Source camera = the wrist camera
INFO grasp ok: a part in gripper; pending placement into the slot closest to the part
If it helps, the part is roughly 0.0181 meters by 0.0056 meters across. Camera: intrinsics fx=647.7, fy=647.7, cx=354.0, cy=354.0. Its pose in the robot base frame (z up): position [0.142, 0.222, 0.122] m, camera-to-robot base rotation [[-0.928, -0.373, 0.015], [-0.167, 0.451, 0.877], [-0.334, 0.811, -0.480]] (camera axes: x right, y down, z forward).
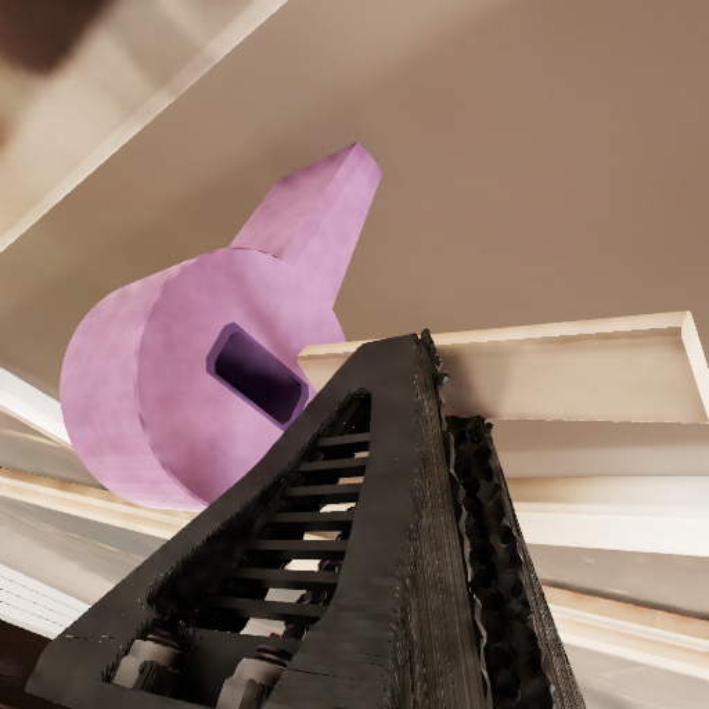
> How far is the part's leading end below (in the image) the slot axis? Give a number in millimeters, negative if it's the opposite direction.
2.5

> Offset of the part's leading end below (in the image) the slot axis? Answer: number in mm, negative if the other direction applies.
2.5

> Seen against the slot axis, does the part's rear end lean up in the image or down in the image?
Down

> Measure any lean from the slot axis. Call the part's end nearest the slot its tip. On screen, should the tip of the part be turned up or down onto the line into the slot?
down

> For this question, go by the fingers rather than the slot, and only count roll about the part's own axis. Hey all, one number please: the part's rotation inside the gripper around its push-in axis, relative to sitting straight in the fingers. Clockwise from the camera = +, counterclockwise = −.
16°

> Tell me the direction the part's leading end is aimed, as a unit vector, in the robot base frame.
[0.65, 0.75, -0.06]

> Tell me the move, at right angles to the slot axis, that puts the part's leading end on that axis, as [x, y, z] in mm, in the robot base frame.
[8.0, -6.4, 5.3]

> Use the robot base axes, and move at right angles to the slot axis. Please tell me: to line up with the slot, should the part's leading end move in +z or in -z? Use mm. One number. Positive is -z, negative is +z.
-5.3

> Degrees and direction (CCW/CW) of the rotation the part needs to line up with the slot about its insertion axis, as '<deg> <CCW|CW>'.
15 CCW

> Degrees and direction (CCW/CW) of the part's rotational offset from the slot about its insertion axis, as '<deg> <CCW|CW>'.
15 CW

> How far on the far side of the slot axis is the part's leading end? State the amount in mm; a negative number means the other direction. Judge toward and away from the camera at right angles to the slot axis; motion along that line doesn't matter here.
11.2

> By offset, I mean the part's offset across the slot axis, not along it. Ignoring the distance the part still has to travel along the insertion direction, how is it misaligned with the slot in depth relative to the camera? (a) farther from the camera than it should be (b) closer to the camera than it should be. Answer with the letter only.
a

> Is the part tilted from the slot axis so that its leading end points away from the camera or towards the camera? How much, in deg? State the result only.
0°

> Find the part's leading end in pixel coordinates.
(321, 381)

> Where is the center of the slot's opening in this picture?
(260, 378)

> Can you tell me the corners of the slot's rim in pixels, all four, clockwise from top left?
(234, 327), (304, 387), (286, 428), (210, 369)

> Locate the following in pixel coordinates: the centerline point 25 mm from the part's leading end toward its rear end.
(404, 378)

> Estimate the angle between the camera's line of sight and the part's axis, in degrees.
43

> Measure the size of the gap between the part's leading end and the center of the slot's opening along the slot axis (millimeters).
8.0

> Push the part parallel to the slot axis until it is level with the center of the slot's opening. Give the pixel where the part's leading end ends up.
(299, 384)

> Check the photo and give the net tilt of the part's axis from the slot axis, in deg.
4
